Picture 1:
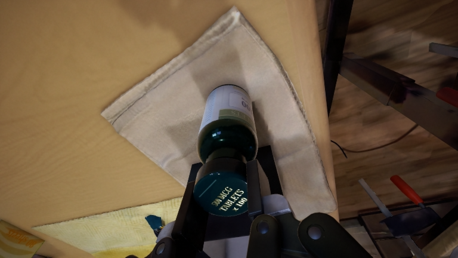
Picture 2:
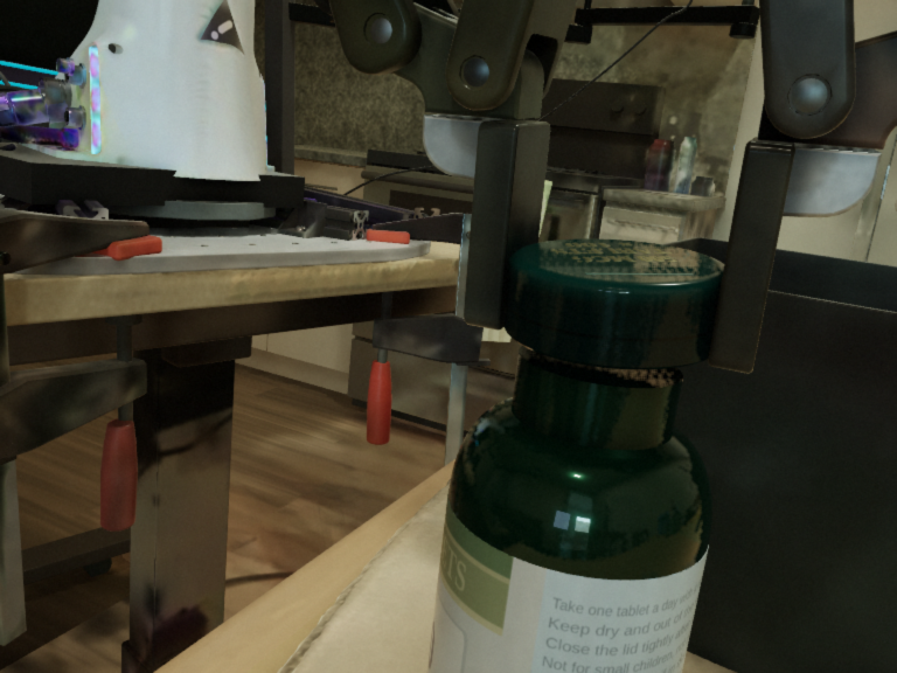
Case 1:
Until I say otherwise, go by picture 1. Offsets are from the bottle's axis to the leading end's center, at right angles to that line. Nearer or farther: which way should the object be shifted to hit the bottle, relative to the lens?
Nearer
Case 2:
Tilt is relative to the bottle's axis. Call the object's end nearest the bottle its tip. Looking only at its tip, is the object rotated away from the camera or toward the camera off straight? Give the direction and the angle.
Away from the camera, 7°
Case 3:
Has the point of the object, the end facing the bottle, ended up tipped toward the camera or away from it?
Away from it
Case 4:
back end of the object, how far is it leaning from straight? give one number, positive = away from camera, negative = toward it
-7°
